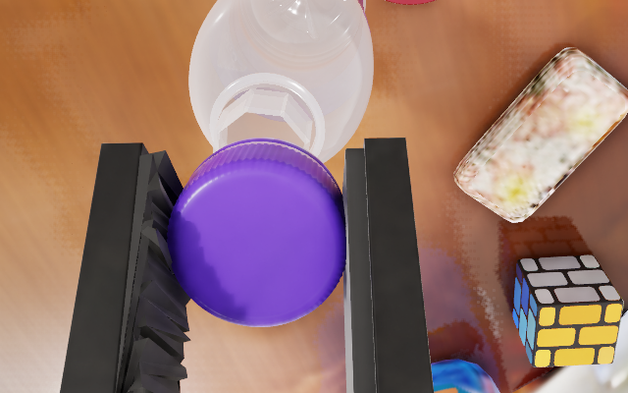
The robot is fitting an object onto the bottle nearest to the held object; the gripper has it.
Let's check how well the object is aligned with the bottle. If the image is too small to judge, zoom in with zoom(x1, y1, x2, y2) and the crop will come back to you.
zoom(90, 20, 450, 380)
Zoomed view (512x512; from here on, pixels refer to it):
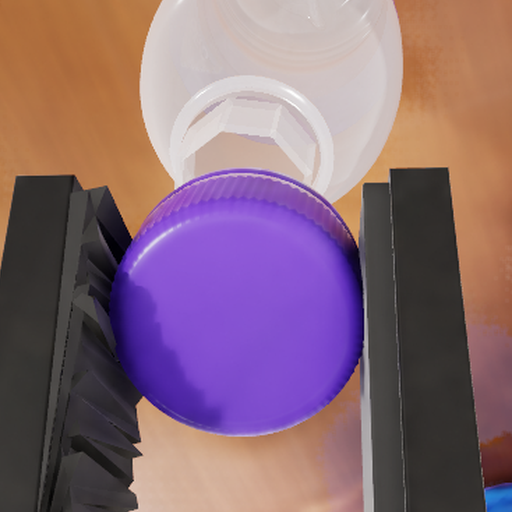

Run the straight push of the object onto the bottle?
No. Swing the object's rear end 10° to the far side, pivoting on its leading end. Move the object 4 mm left and 5 mm to the far side. Then push it straight on.
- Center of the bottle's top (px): [242, 190]
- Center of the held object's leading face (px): [247, 276]
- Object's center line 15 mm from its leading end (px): [238, 322]
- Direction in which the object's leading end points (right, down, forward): [-0.01, -0.33, 0.95]
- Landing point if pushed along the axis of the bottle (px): [270, 167]
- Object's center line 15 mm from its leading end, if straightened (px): [233, 341]
